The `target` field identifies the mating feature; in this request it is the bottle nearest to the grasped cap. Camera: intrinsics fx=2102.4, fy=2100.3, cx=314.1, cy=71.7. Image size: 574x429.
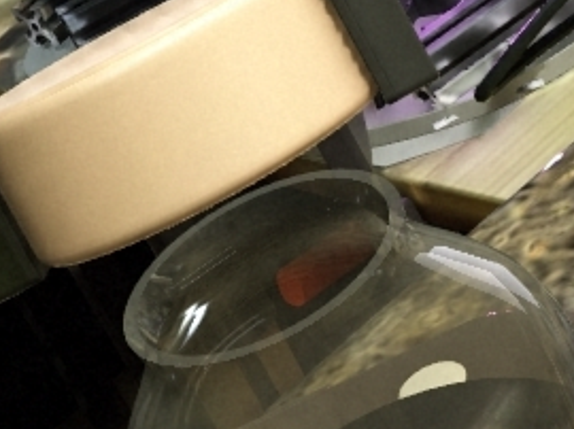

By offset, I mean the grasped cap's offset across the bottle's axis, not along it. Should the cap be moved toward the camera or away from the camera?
away from the camera
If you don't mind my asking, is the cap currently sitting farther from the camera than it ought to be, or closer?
closer
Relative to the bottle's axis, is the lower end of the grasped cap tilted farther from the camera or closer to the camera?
closer
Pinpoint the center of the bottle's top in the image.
(260, 262)
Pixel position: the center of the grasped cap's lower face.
(215, 173)
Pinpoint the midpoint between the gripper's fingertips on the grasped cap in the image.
(231, 202)
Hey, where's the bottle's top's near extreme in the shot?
(298, 330)
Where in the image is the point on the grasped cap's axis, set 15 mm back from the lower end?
(160, 71)
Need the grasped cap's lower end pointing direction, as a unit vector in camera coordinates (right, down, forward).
[0.47, 0.87, 0.12]
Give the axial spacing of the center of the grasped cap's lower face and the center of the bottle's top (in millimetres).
15.9
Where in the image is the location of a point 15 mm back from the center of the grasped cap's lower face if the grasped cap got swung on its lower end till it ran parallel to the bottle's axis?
(163, 78)
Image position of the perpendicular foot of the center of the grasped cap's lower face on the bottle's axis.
(208, 167)
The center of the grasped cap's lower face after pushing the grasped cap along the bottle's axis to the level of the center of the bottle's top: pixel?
(268, 268)
